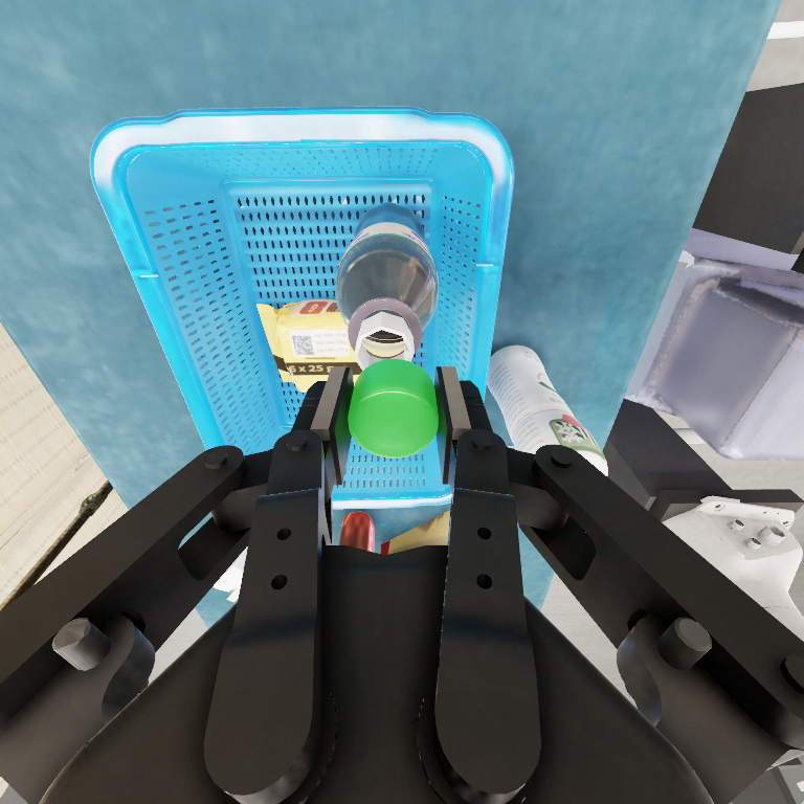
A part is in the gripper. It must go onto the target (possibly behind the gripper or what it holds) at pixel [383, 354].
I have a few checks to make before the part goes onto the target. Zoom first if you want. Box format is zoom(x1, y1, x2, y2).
zoom(310, 280, 460, 430)
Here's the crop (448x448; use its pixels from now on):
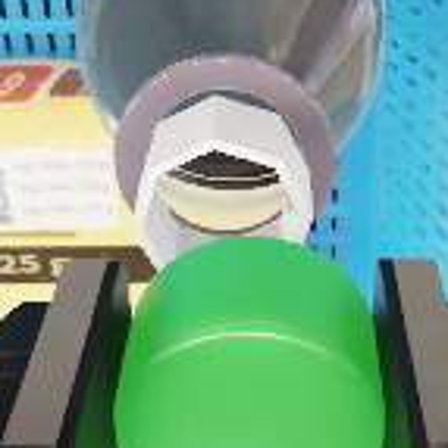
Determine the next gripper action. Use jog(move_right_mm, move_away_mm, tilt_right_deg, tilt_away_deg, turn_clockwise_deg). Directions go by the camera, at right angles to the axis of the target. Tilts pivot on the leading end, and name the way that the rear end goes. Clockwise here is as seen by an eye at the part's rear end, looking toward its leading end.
jog(-4.6, -5.2, 1, 0, 0)
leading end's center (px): (253, 343)
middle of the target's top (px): (221, 224)
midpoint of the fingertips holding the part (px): (250, 353)
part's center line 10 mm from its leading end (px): (251, 390)
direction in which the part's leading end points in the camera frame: [0.01, -0.57, 0.82]
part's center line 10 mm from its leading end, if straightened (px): (252, 390)
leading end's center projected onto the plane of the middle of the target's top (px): (253, 257)
